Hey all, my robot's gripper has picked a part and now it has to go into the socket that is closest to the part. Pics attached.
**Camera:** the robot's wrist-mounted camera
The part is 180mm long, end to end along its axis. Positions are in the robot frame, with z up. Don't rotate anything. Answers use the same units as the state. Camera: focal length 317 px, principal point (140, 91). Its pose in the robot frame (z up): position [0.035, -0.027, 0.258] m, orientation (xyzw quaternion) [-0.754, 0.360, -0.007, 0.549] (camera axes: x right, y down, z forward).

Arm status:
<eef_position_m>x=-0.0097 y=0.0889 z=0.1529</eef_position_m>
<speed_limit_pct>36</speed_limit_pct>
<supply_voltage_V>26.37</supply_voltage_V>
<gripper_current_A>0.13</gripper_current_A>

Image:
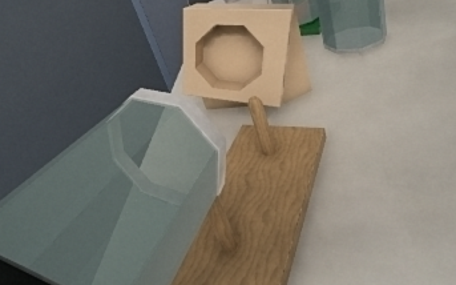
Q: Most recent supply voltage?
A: 26.37 V
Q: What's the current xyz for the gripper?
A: x=-0.0097 y=0.0889 z=0.1529
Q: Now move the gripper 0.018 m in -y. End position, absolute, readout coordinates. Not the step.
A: x=-0.0097 y=0.0709 z=0.1529
